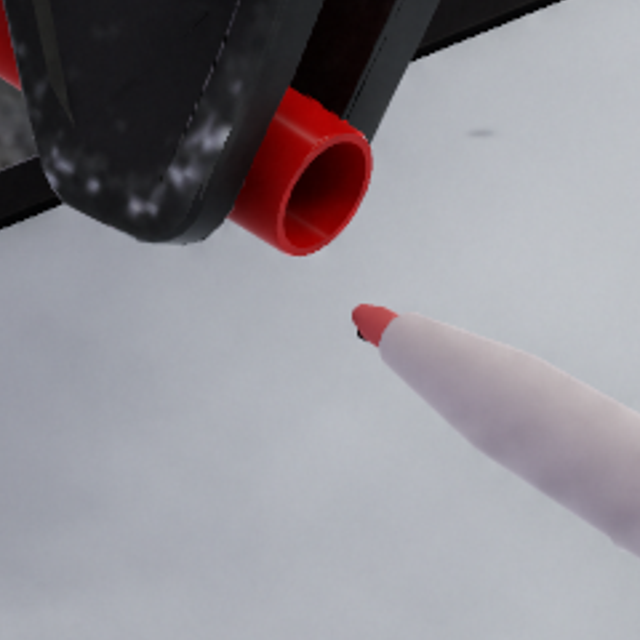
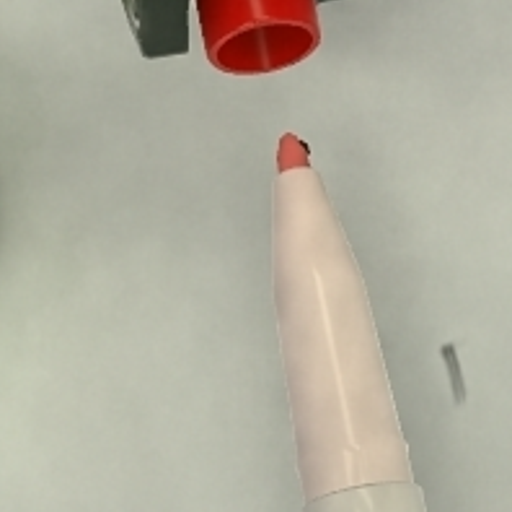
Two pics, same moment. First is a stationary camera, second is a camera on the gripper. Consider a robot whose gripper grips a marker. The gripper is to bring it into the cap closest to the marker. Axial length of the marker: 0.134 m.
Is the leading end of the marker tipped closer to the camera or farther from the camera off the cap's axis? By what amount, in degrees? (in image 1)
1° farther
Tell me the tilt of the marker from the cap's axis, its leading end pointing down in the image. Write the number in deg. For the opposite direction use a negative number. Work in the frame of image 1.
1
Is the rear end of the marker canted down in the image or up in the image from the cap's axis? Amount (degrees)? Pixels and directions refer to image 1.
1° up
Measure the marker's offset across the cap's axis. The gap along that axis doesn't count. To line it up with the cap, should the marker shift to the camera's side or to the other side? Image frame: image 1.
the camera's side
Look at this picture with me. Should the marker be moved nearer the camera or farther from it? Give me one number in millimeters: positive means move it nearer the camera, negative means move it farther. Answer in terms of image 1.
+3 mm
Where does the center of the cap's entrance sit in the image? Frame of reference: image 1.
(324, 194)
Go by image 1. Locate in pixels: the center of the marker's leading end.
(355, 311)
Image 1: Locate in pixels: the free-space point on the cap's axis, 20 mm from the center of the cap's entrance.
(525, 321)
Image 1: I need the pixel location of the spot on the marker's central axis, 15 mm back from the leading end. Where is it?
(506, 403)
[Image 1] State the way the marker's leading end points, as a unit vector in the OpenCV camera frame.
[-0.71, -0.44, 0.55]
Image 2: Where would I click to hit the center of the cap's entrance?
(264, 48)
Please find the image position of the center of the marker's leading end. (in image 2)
(288, 134)
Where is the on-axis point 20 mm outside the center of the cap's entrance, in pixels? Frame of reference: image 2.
(309, 259)
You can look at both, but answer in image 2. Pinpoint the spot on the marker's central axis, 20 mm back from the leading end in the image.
(330, 345)
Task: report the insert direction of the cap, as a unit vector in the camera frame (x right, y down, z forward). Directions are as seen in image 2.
[-0.18, -0.87, 0.47]
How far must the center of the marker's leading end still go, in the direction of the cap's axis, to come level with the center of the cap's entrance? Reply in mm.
6 mm
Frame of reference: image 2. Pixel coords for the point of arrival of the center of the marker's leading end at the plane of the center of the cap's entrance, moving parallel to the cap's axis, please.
(276, 78)
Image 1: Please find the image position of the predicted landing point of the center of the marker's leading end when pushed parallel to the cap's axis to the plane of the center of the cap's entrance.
(299, 275)
